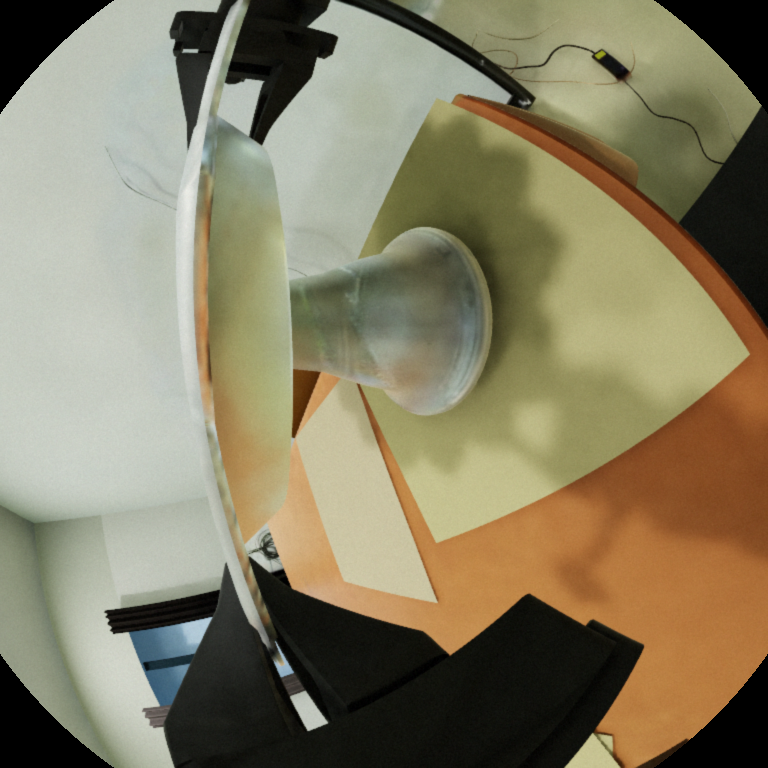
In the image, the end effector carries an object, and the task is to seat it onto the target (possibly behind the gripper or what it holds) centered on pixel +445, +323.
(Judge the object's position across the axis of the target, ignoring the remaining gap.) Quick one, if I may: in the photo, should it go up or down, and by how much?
Down, 2 mm
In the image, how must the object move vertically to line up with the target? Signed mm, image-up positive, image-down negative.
-2 mm
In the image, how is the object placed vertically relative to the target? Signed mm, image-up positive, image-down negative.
+2 mm
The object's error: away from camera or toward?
Away from the camera.
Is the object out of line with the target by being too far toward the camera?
No
